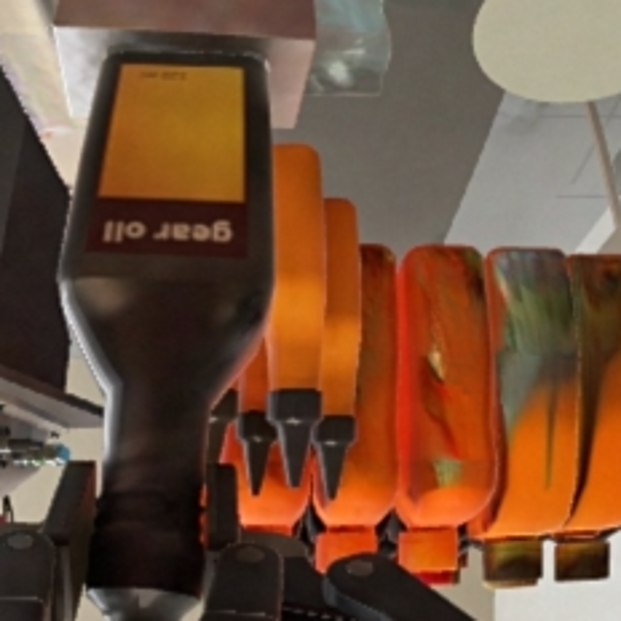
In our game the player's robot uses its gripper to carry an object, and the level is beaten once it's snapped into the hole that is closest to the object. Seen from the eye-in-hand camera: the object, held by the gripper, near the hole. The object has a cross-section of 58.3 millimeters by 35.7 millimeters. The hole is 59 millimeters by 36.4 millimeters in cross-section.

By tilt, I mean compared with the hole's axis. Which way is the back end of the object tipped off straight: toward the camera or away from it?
The back end is tipped toward the camera.
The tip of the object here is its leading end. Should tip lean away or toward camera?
toward
